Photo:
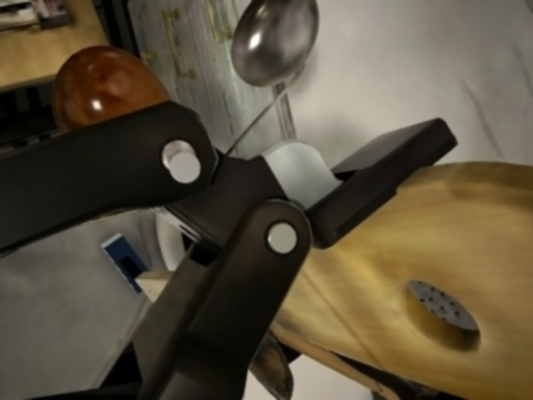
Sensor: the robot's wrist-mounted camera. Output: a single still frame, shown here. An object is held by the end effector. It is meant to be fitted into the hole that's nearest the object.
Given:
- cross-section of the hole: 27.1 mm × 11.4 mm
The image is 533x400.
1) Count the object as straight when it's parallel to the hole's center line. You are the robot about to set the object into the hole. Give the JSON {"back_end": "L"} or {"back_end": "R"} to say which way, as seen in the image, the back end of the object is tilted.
{"back_end": "R"}

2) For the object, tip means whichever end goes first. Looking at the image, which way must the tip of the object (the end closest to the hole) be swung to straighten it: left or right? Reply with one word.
right

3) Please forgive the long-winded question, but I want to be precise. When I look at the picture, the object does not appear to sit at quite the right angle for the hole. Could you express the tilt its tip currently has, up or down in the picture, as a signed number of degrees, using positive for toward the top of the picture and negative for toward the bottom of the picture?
-9°

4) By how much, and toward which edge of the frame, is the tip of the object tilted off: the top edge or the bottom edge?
9° toward the bottom edge

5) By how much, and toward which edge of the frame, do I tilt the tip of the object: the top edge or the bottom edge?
9° toward the top edge

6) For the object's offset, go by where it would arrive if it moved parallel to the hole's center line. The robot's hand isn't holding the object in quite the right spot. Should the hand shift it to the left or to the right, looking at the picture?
It should shift it to the right.
